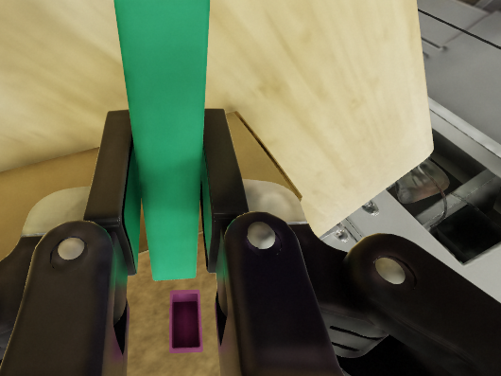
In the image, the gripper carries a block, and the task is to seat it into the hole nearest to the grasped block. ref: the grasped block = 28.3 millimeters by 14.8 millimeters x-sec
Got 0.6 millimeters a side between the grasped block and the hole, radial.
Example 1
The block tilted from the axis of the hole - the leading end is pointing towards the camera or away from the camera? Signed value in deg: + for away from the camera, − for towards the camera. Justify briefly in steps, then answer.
Leading end at (173, 244)
50 mm back along its center line: (168, 140)
If it were straight, that would be at (168, 147)
The difference has a component of 7.2 px away from the camera
At about 2.6 px/mm, that's 7.2 / 2.6 = 2.8 mm
Its rear end leans asin(2.8 / 50) = 3° that way, so its leading end points towards the camera
=> -3
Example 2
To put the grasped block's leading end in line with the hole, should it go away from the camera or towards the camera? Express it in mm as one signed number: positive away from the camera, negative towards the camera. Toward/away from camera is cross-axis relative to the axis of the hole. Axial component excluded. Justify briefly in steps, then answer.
Leading end at (173, 244), hole at (185, 319)
Gap along the axis ≈ 91.3 mm
Pushed straight in, it lands at (176, 323)
Its miss has a component of 4.2 px towards the camera
Scale that way ≈ 1.84 px/mm
Offset = 4.2 / 1.84 = 2.3 mm
=> 2.3
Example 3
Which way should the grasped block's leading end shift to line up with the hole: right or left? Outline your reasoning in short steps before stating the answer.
Leading end at (173, 244), hole at (185, 319)
Gap along the axis ≈ 91.3 mm
Pushed straight in, it lands at (176, 323)
Its miss has a component of 8.9 px left
Scale that way ≈ 1.72 px/mm
Offset = 8.9 / 1.72 = 5.2 mm
=> right
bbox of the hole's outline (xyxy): [171, 293, 200, 348]
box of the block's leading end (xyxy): [152, 212, 196, 282]
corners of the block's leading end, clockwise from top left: (153, 214), (190, 212), (196, 279), (152, 282)
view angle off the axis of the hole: 17°
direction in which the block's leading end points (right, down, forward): [-0.02, 0.73, 0.68]
